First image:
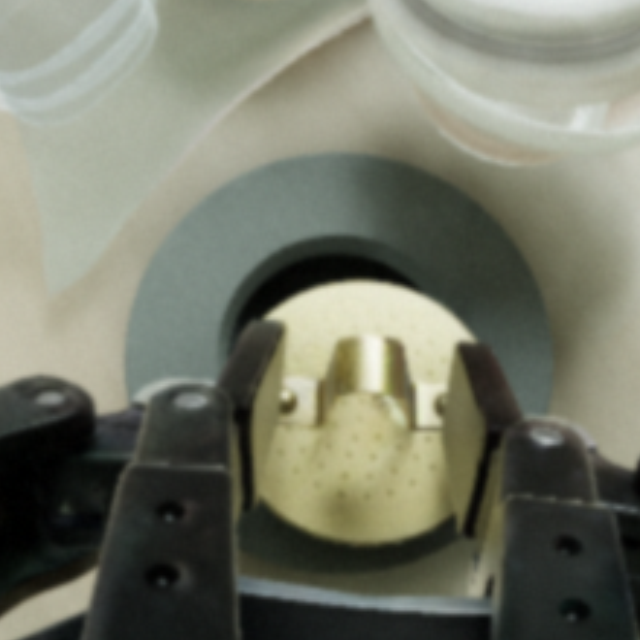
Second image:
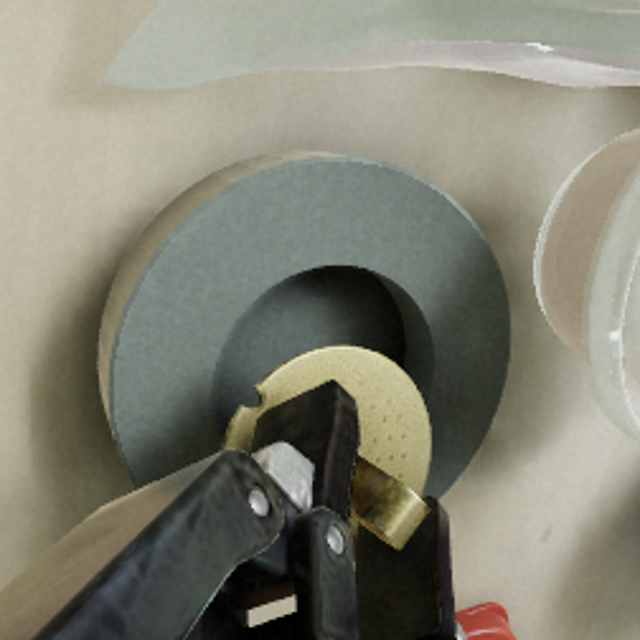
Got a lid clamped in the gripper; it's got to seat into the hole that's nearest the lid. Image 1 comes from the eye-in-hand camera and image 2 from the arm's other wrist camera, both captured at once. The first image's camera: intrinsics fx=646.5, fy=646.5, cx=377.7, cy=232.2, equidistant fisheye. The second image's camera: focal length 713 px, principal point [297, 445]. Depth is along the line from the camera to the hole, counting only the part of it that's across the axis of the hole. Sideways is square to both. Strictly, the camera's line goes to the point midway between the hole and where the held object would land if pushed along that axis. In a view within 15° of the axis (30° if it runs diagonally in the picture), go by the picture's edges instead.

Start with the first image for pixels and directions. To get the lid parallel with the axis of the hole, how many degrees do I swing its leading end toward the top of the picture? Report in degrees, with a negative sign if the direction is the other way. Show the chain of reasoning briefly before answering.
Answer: Leading end at [364, 408]
30 mm back along its center line: [375, 359]
If it were straight, that would be at [373, 397]
The difference has a component of 38.8 px toward the top of the picture
At about 5.91 px/mm, that's 38.8 / 5.91 = 6.6 mm
Its back end leans asin(6.6 / 30) = 13° that way, so its leading end points toward the bottom of the picture
So: 13

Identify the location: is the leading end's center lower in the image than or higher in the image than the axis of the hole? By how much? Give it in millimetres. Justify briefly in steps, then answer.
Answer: Leading end at [364, 408], hole at [340, 352]
Gap along the axis ≈ 17.7 mm
Pushed straight in, it lands at [360, 413]
Its miss has a component of 60.4 px toward the bottom of the picture
Scale that way ≈ 4.12 px/mm
Offset = 60.4 / 4.12 = 14.7 mm
So: Lower, 14.7 mm
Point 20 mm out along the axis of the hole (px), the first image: [341, 338]
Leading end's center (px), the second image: [327, 469]
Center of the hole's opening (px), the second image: [328, 386]
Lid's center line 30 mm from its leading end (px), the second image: [406, 510]
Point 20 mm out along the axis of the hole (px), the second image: [361, 415]
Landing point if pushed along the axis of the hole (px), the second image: [301, 439]
